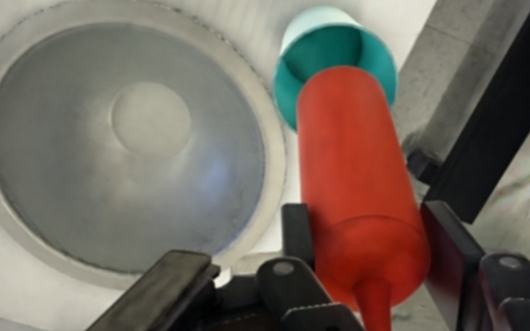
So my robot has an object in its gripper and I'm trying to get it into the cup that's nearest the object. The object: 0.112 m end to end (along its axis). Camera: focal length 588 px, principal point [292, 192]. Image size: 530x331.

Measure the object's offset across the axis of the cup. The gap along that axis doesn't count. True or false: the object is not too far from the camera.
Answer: False
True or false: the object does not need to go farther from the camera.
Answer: True
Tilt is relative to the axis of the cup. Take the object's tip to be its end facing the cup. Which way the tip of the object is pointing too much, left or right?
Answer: It points too much to the right.
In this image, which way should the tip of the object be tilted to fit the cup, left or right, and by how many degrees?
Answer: Left, 5 degrees
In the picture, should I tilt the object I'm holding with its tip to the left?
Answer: Yes
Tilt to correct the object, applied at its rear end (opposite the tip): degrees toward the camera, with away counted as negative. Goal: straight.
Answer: 12°
